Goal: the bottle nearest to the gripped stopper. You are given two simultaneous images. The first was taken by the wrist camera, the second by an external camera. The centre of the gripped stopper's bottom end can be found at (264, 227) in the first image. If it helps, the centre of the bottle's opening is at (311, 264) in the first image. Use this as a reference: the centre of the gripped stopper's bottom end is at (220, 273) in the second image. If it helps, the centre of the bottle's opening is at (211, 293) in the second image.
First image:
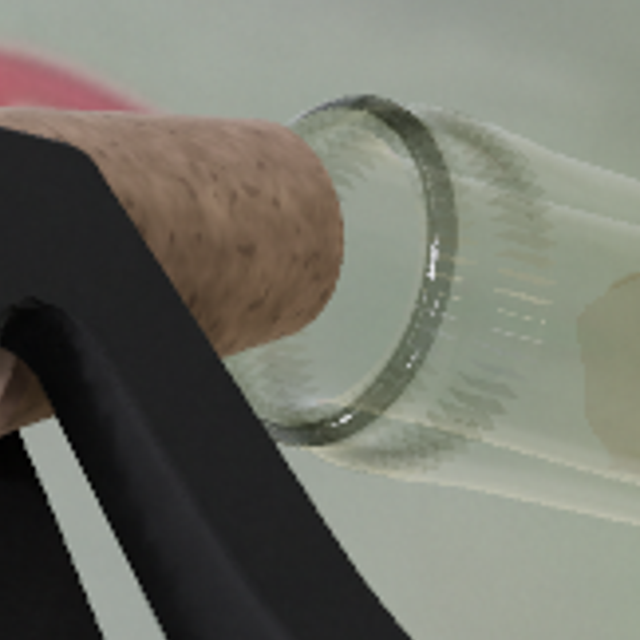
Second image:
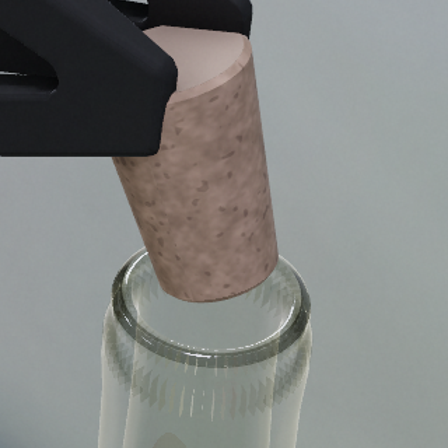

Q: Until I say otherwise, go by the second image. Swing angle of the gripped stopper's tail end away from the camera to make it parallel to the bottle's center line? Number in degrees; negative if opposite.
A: -10
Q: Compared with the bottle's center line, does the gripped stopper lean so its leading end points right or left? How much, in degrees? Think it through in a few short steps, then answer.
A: Leading end at (220, 273)
20 mm back along its center line: (188, 146)
If it were straight, that would be at (231, 160)
The difference has a component of 44.0 px left
At about 7.47 px/mm, that's 44.0 / 7.47 = 5.9 mm
Its tail end leans asin(5.9 / 20) = 17° that way, so its leading end points right
Final answer: 17° right
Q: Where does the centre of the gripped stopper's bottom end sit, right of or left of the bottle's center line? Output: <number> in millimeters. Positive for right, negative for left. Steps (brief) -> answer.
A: Leading end at (220, 273), bottle at (211, 293)
Gap along the axis ≈ 5.1 mm
Pushed straight in, it lands at (217, 301)
Its miss has a component of 6.1 px right
Scale that way ≈ 7.24 px/mm
Offset = 6.1 / 7.24 = 0.8 mm
Final answer: 0.8
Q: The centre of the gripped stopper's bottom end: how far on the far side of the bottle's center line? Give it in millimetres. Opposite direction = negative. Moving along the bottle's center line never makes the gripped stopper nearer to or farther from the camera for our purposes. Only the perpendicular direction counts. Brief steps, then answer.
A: The second image: leading end at (220, 273), bottle at (211, 293)
The first image: leading end at (264, 227), bottle at (311, 264)
Let g be the gap along the axis, d the offset away from the second image's camera, and s the offset to the right in the second image
s ≈ 0.8 mm
In the second image it looks 2.8 mm out along the axis: 0.75 g + 0.66 d = 2.8
In the first image it looks -1.8 mm across the axis (down is positive): 0.92 d - 0.4 s = -1.8
Solving: g = 5.1 mm, d = -1.6 mm
Final answer: -1.6
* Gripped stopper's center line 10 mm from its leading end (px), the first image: (170, 241)
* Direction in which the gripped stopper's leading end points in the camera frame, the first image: [0.80, -0.08, 0.60]
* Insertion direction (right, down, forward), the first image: [0.86, 0.22, 0.45]
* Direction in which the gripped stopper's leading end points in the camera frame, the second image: [0.22, 0.84, 0.49]
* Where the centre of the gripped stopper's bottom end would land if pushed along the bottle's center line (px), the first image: (316, 241)
